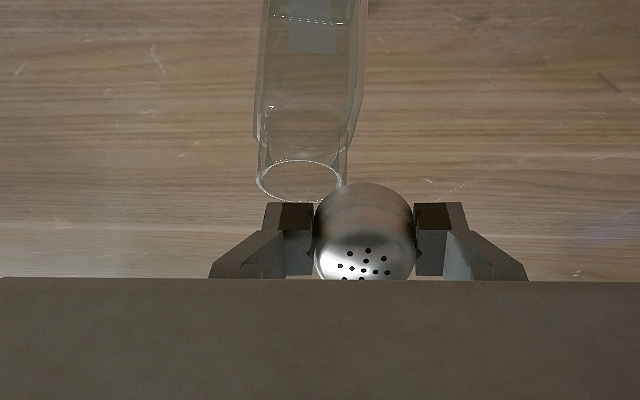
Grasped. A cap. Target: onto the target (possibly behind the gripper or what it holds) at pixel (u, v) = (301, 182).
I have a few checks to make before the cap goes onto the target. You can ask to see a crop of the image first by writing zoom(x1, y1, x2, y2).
zoom(190, 80, 510, 400)
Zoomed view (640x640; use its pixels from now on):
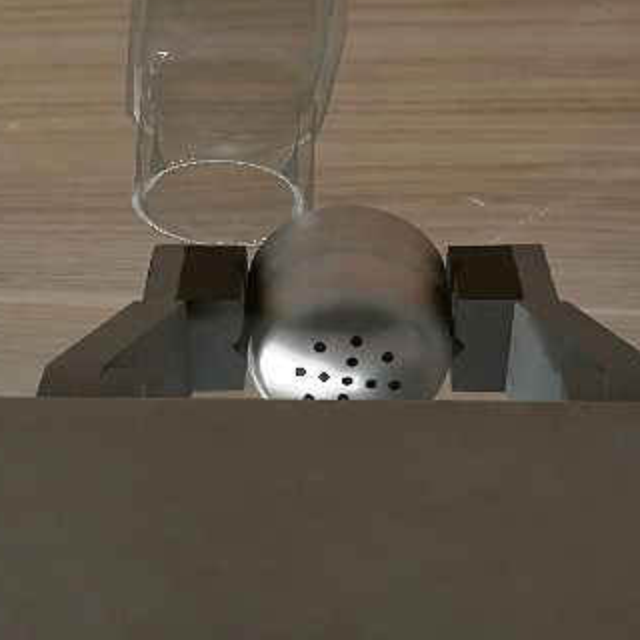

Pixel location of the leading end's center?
(346, 290)

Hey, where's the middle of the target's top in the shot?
(222, 204)

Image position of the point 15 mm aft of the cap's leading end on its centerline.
(347, 348)

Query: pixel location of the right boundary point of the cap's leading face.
(447, 295)

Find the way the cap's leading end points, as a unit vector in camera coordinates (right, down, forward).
[0.06, -0.55, 0.83]

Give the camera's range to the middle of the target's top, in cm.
19.4 cm

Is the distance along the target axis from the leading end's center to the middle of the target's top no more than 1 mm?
no

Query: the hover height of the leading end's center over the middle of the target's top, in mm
13.0 mm

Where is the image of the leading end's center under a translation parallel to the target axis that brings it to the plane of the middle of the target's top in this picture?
(347, 221)

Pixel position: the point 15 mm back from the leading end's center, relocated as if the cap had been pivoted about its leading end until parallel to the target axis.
(346, 376)

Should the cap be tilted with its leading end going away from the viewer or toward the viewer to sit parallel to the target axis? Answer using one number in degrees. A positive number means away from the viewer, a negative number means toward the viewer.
-27

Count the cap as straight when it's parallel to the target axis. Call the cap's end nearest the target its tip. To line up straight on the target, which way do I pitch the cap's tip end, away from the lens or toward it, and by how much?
Toward the lens, 27°

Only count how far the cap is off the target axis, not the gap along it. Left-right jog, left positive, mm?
20.9 mm

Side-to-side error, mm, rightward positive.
20.9 mm

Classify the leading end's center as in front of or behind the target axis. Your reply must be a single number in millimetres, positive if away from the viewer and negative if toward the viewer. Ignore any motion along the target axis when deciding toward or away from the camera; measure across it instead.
4.0

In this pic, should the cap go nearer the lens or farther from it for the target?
Nearer

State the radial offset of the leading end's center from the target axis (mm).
21.3 mm
